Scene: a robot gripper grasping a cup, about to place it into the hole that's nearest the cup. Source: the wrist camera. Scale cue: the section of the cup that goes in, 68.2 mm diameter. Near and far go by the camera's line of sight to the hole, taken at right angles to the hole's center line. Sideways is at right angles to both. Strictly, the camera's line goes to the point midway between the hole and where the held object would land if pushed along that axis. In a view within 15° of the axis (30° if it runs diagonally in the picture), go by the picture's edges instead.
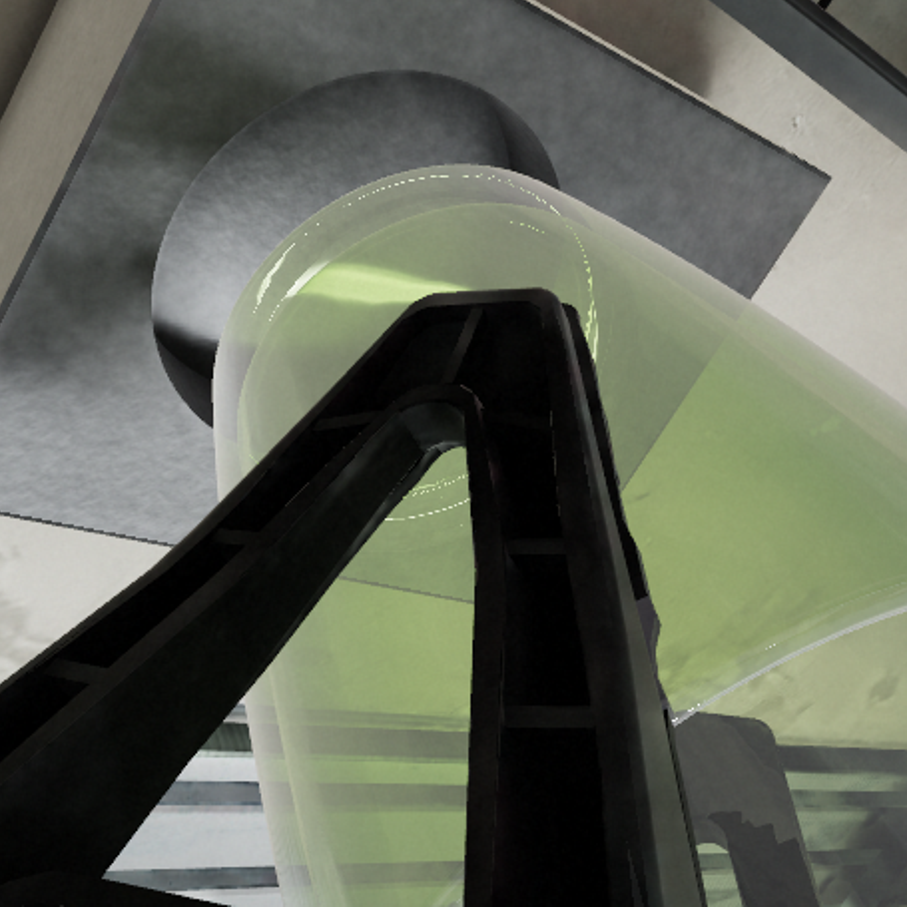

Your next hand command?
Swing the cup's back end 3° right, pivoting on its leading end. Move the cup 0.7 mm right and 0.6 mm farther from the camera. Then slide it straight in.
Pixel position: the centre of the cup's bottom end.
[418, 348]
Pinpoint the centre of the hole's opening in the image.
[371, 279]
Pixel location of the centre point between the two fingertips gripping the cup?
[624, 570]
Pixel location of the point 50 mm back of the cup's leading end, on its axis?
[576, 594]
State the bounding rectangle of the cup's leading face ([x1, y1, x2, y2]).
[210, 160, 604, 511]
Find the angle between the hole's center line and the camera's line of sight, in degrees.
36°
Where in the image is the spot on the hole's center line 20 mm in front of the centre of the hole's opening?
[420, 343]
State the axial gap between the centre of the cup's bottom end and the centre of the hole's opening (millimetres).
21.3 mm
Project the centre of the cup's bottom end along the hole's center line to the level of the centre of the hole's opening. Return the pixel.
[365, 280]
